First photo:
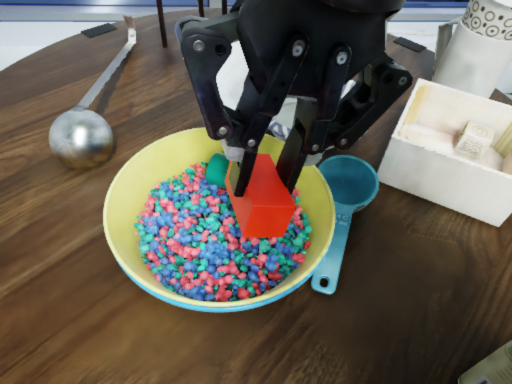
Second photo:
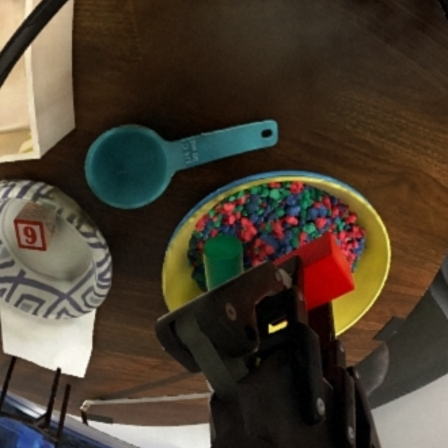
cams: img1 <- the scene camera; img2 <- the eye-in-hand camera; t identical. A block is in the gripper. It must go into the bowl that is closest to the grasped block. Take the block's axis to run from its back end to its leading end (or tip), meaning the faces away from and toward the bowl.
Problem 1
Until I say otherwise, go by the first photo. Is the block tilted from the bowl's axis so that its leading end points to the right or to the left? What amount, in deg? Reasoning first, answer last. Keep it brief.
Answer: Leading end at (251, 208)
20 mm back along its center line: (259, 186)
If it were straight, that would be at (253, 189)
The difference has a component of 6.0 px to the right
At about 1.47 px/mm, that's 6.0 / 1.47 = 4.1 mm
Its back end leans asin(4.1 / 20) = 12° that way, so its leading end points to the left
Answer: left, 12°
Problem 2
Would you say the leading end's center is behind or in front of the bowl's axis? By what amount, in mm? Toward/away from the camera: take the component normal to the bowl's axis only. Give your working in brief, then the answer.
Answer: The first photo: leading end at (251, 208), bowl at (223, 199)
The second photo: leading end at (301, 268), bowl at (281, 285)
Let g be the gap along the axis, d the offset away from the first photo's camera, and s the offset to the right in the first photo
s ≈ 21.7 mm
In the first photo it looks -6.5 mm out along the axis: 0.65 g + 0.76 d - 0.04 s = -6.5
In the second photo it looks 15.3 mm across the axis (right is positive): -0.99 d - 0.17 s = 15.3
Solving: g = 13.8 mm, d = -19.2 mm
Answer: in front, 19.2 mm
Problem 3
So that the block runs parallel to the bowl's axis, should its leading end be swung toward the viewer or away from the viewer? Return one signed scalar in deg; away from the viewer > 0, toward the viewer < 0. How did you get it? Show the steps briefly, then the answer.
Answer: Leading end at (251, 208)
20 mm back along its center line: (259, 186)
If it were straight, that would be at (253, 189)
The difference has a component of 3.8 px away from the viewer
At about 1.08 px/mm, that's 3.8 / 1.08 = 3.5 mm
Its back end leans asin(3.5 / 20) = 10° that way, so its leading end points toward the viewer
Answer: 10
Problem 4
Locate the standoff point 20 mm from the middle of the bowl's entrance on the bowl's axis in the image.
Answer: (222, 181)
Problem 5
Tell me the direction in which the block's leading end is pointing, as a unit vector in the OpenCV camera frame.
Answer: [-0.25, 0.77, 0.59]
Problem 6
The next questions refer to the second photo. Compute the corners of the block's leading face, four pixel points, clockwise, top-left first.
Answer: (252, 272), (329, 230), (350, 264), (276, 301)
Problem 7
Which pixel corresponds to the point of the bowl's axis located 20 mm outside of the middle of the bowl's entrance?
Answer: (286, 304)
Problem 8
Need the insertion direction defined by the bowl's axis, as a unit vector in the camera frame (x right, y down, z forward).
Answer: [-0.18, -0.65, 0.74]
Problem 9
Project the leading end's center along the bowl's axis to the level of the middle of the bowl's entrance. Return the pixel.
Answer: (296, 255)
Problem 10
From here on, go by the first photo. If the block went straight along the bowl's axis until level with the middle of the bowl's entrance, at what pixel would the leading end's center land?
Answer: (251, 219)
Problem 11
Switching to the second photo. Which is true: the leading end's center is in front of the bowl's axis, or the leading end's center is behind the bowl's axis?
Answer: in front
